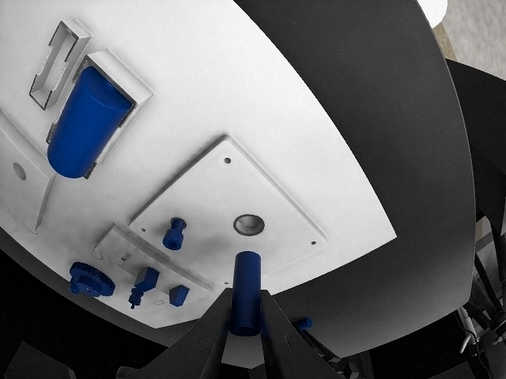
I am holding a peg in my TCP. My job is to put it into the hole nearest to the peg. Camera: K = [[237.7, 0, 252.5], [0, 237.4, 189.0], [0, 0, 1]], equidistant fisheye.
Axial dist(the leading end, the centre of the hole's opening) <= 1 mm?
no
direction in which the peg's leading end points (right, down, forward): [0.03, -0.61, 0.79]
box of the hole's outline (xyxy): [236, 216, 261, 234]
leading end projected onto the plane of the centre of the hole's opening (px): (249, 232)
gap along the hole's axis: 21.7 mm
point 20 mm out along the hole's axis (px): (248, 248)

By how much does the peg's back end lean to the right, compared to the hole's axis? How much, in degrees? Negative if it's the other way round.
0

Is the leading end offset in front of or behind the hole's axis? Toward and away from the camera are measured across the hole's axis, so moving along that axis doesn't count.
behind

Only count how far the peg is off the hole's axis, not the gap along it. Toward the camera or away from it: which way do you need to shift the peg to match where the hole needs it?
Toward
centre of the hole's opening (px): (248, 225)
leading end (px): (248, 258)
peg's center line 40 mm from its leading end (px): (245, 317)
